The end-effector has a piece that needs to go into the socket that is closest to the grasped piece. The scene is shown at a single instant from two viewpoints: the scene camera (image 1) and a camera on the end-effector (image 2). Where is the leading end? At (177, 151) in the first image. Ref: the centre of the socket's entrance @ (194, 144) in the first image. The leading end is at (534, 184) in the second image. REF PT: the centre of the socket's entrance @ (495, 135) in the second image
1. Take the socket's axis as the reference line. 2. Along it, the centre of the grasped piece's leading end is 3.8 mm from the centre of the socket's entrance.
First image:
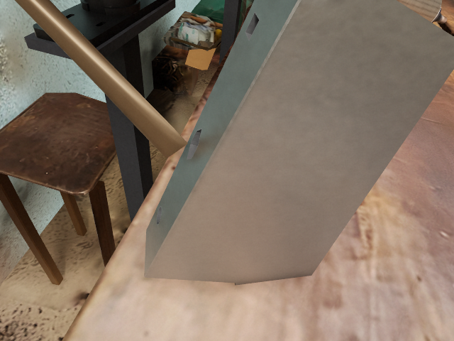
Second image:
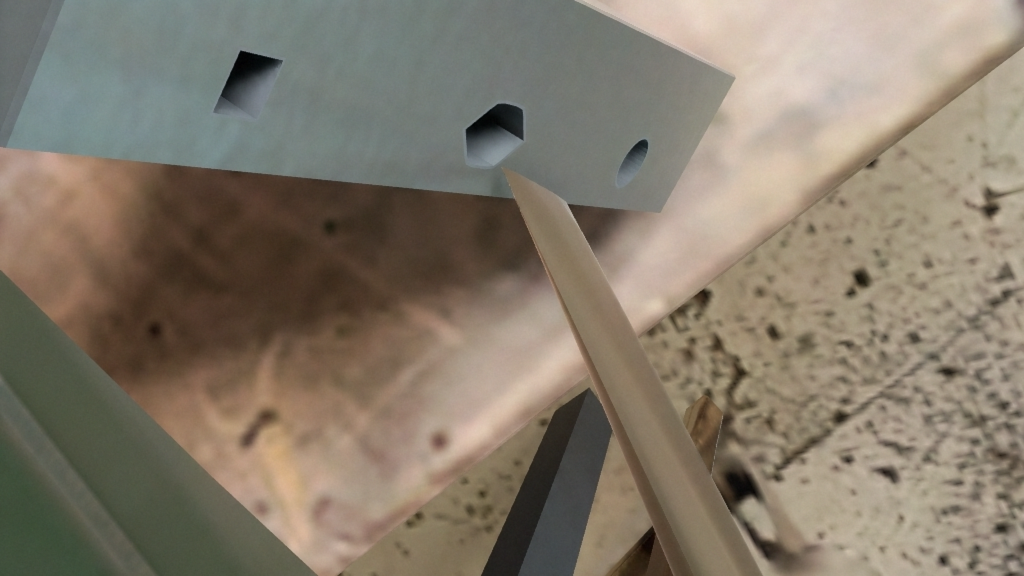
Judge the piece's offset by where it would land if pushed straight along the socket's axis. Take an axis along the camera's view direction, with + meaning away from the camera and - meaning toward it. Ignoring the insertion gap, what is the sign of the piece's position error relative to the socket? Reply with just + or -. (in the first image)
+
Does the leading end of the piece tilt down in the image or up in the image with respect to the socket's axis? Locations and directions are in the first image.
down
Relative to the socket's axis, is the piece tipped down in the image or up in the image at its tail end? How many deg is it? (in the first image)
33° up
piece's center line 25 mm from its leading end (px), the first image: (132, 104)
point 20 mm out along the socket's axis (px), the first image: (142, 131)
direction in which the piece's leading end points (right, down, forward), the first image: [0.63, 0.69, 0.36]
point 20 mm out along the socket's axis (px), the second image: (626, 215)
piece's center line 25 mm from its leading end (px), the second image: (602, 330)
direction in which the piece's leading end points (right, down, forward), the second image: [-0.31, -0.74, 0.60]
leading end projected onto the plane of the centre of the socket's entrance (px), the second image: (512, 170)
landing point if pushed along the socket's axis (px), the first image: (185, 153)
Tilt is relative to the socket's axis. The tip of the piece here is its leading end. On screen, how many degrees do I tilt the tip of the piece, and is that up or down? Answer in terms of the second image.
24°, down
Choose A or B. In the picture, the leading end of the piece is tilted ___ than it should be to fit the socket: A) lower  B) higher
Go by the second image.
B
